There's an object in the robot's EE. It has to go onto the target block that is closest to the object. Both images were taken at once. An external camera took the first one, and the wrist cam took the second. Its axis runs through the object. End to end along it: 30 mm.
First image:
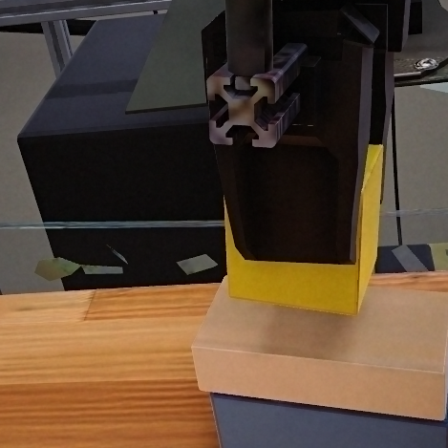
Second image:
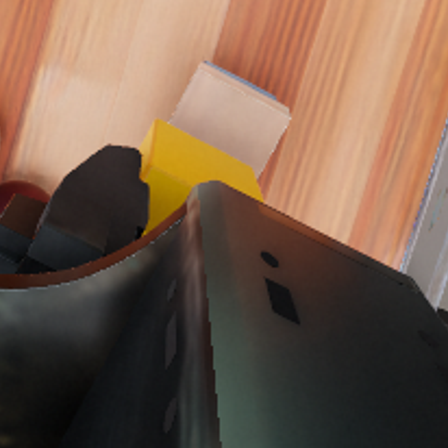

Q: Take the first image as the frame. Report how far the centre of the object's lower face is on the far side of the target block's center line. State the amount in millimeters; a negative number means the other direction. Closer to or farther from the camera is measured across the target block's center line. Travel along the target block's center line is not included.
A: -3.3
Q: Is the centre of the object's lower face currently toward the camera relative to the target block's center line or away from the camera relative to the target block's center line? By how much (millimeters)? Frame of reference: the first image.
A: Toward, 3.3 mm
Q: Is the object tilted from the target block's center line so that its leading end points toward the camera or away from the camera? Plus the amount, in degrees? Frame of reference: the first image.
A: Toward, 8 degrees
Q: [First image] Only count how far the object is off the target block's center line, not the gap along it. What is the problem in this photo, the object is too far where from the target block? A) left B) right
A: A
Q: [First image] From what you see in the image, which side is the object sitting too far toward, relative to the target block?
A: The left
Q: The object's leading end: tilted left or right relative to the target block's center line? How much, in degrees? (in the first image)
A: Left, 6 degrees
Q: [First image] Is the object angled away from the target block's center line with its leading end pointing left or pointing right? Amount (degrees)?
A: Left, 6 degrees
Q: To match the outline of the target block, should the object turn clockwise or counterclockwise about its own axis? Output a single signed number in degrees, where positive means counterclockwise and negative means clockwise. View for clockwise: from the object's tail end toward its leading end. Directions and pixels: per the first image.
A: 1
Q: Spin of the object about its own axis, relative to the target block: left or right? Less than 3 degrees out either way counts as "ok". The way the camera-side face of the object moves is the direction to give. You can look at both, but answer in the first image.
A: ok
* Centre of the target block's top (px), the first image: (322, 318)
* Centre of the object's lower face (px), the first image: (305, 278)
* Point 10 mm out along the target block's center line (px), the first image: (319, 286)
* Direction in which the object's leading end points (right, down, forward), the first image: [0.03, 0.90, 0.43]
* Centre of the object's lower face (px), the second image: (177, 190)
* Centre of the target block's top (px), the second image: (192, 187)
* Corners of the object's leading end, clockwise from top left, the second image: (156, 116), (254, 167), (198, 262), (102, 212)
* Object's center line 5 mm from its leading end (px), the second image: (177, 199)
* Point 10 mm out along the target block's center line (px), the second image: (189, 199)
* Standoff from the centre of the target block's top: 15.4 mm
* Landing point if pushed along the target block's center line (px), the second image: (183, 173)
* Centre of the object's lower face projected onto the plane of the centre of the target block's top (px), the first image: (310, 328)
